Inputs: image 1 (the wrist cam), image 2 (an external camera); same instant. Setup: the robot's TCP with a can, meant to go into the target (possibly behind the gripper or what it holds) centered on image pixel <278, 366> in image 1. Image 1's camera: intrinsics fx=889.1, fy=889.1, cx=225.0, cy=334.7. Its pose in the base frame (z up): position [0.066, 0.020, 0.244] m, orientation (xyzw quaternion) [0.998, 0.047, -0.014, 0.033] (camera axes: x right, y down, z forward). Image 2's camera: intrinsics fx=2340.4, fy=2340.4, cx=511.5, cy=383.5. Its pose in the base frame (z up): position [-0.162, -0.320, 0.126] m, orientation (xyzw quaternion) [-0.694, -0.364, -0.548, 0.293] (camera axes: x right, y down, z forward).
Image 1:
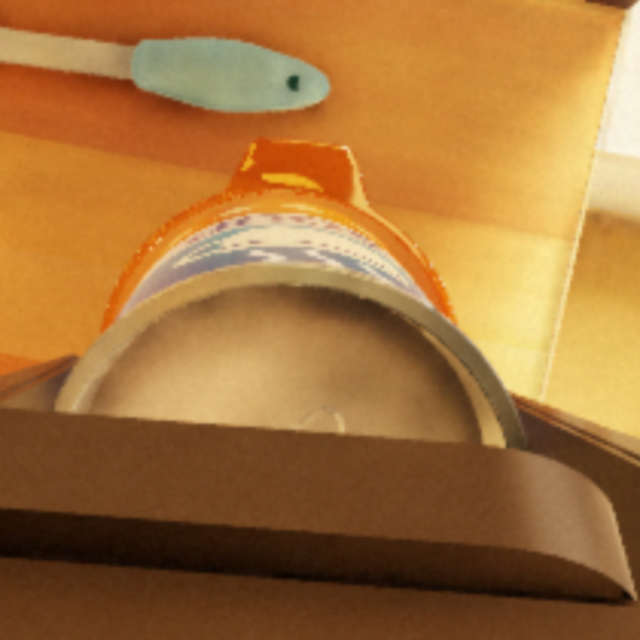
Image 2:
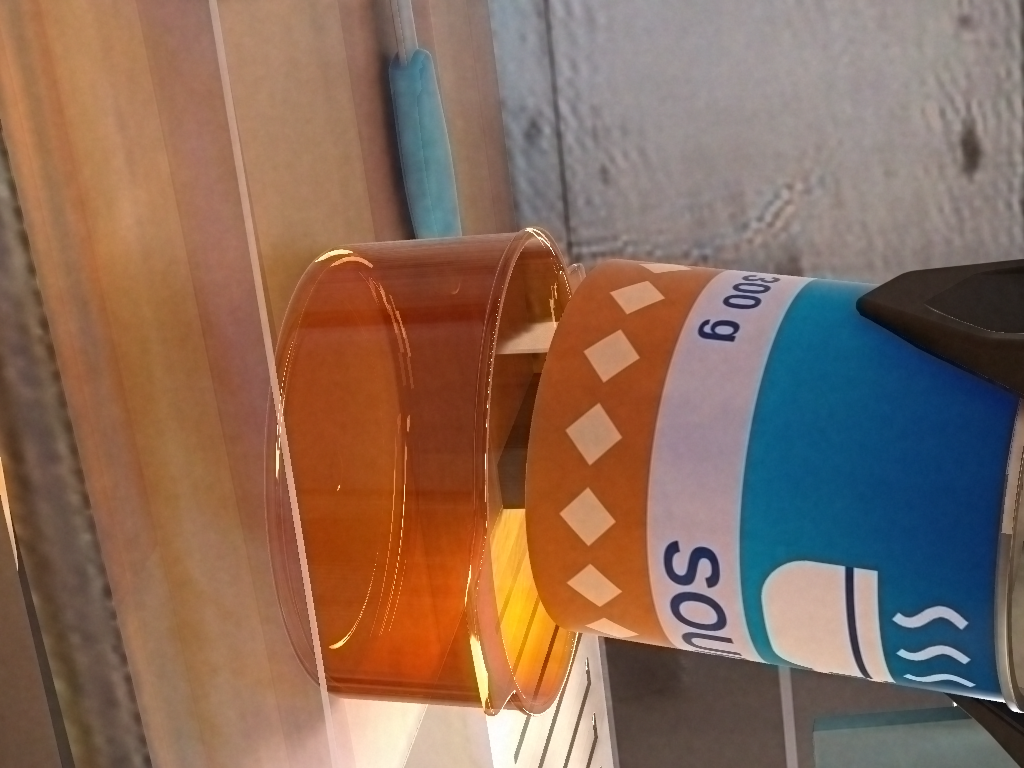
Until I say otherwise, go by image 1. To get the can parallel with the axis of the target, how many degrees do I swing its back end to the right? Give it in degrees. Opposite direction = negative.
1
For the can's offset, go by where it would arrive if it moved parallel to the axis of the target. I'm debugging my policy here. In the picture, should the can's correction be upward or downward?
Downward
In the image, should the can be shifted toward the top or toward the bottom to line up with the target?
Toward the bottom
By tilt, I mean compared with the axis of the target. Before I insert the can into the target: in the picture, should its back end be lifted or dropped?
Lifted
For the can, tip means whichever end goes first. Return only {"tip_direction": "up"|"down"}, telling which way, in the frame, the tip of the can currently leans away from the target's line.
{"tip_direction": "up"}
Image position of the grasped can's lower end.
(274, 346)
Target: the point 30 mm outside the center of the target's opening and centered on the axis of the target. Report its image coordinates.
(282, 381)
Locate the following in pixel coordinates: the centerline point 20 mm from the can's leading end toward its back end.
(275, 374)
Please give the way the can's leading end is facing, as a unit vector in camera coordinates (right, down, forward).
[0.04, -0.27, 0.96]
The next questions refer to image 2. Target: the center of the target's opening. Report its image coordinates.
(543, 470)
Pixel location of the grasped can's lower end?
(597, 445)
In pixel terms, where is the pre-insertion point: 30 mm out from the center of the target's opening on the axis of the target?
(715, 470)
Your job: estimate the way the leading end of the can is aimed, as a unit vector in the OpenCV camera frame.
[-0.92, -0.11, 0.38]
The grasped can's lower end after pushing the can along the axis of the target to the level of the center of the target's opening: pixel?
(547, 445)
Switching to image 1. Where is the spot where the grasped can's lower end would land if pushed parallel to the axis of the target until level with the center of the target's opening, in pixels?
(273, 343)
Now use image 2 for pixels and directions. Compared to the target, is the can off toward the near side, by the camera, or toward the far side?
Toward the far side, 3.3 mm.
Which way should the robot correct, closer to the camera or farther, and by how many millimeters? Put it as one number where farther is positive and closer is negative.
-3.3 mm
